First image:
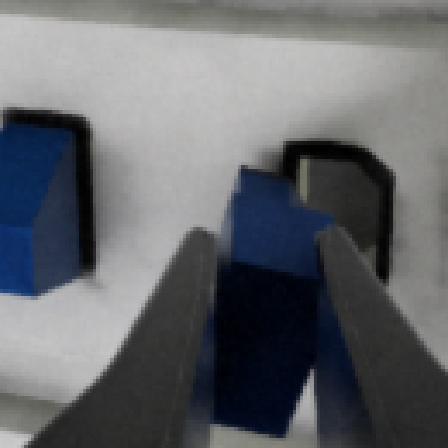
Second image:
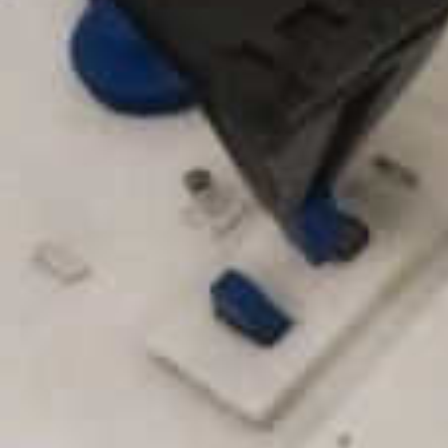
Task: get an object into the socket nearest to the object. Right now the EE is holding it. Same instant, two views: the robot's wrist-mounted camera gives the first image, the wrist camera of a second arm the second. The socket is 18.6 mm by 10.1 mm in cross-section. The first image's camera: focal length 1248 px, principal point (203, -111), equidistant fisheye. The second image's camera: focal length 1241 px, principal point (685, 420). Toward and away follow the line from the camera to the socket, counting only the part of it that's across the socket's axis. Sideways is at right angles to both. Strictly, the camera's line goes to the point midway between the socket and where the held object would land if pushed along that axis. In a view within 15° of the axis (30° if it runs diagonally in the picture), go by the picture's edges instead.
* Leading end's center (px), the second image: (312, 245)
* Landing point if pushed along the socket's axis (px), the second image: (316, 252)
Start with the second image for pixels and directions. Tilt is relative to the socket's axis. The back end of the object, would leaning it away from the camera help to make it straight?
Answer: No
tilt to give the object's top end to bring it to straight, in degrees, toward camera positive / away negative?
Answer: +6°
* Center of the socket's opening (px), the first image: (336, 227)
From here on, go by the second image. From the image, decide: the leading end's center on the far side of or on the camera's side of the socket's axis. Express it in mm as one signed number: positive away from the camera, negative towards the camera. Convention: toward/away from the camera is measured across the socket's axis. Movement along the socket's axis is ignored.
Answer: -4.3
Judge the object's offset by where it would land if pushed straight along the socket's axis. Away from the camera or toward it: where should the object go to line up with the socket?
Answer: Away from it
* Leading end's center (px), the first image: (256, 235)
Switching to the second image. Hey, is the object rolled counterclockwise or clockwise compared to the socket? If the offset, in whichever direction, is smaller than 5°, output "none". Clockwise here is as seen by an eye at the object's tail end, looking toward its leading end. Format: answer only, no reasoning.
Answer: Clockwise
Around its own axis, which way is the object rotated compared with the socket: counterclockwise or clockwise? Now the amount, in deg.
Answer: Clockwise, 15°
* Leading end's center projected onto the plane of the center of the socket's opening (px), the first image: (262, 221)
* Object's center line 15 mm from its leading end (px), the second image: (303, 209)
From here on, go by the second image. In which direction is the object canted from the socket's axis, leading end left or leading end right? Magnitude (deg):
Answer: Left, 10°
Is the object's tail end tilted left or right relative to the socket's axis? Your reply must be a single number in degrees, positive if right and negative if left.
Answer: 10
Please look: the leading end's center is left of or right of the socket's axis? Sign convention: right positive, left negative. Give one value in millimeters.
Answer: -8.1
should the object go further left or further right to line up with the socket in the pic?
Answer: further right
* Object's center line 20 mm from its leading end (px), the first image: (258, 328)
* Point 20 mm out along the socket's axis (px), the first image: (311, 317)
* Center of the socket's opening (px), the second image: (335, 231)
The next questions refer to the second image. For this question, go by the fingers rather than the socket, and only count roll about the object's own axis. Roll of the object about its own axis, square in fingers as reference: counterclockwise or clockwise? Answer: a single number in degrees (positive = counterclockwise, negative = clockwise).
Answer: -15
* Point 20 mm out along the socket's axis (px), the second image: (315, 191)
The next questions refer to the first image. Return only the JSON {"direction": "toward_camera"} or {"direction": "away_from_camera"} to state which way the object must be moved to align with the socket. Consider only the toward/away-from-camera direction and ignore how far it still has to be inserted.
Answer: {"direction": "toward_camera"}
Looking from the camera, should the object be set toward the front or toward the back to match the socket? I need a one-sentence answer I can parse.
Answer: It should be set toward the front.
